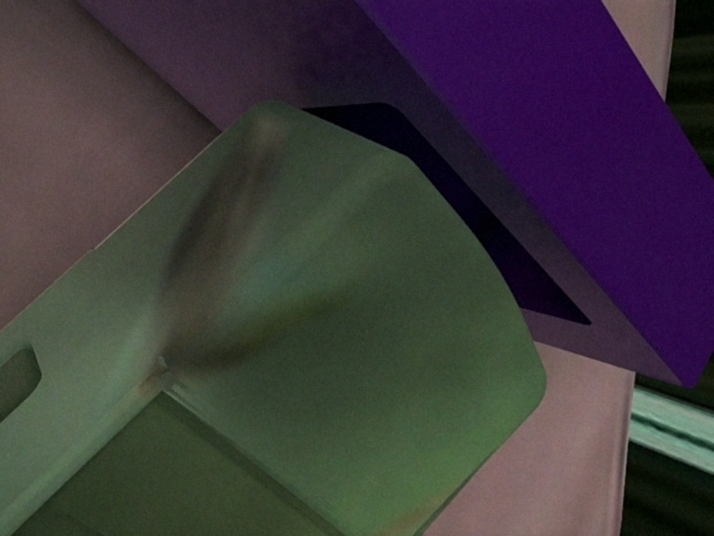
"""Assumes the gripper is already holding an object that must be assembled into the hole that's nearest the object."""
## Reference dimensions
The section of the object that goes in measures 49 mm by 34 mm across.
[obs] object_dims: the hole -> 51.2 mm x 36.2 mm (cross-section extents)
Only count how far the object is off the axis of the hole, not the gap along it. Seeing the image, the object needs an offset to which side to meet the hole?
The left
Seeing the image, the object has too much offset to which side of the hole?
The right
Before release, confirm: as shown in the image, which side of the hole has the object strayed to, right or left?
Right
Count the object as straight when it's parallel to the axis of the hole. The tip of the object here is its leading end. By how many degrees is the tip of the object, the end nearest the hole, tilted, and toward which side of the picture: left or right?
12.1° to the right
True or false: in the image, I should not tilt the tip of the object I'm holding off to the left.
False
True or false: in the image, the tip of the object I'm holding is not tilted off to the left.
True
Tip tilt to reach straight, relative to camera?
3.8° away from the camera.
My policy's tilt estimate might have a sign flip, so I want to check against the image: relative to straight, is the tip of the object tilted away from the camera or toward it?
The tip is tilted toward the camera.
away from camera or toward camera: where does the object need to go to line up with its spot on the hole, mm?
away from camera, 11.2 mm
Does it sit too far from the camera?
No.
